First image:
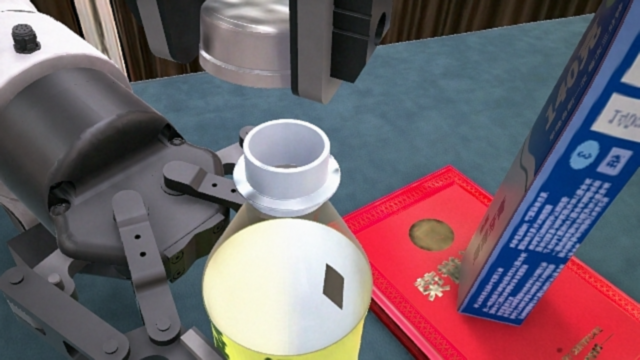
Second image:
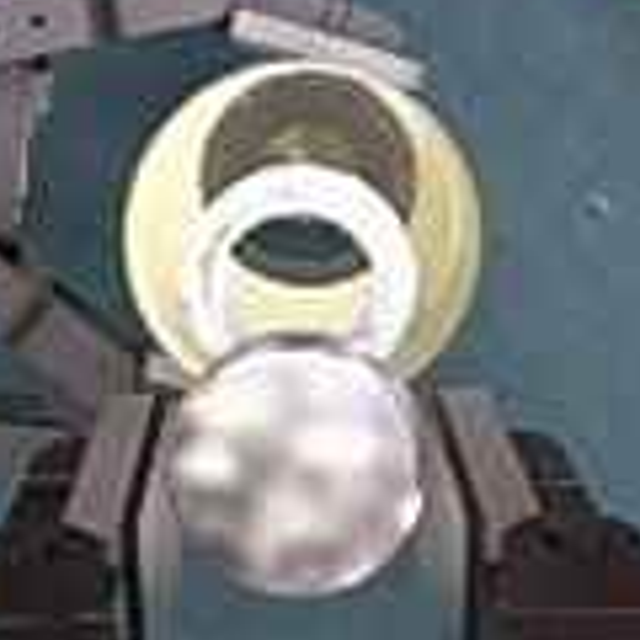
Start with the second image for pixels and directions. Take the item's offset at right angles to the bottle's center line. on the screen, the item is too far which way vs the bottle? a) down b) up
a

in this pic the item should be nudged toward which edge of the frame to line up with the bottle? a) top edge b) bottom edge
a

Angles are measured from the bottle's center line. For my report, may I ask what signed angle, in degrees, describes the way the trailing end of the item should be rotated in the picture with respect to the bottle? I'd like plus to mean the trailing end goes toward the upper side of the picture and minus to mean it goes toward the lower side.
-9.2°
